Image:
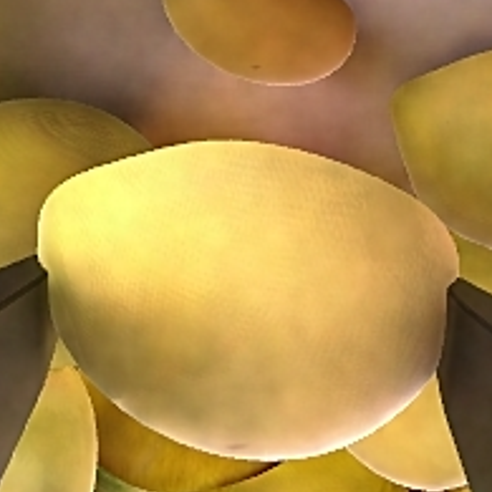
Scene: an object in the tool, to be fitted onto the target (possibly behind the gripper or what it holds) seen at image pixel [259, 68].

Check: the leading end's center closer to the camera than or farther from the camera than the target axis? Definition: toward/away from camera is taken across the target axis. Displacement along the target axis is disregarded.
Farther

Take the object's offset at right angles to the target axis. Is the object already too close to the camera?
No

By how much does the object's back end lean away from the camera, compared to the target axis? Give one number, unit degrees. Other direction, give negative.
-8

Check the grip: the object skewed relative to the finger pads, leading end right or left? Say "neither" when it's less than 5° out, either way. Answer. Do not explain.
neither

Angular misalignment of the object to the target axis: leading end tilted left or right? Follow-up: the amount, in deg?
1° right

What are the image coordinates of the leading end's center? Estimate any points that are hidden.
(253, 256)

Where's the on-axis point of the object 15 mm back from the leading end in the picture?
(251, 347)

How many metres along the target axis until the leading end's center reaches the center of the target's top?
0.0338 m

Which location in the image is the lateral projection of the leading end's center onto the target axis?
(259, 249)

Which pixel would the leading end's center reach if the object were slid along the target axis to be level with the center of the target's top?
(255, 77)

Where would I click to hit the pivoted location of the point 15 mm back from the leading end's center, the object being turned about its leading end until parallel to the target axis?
(252, 352)
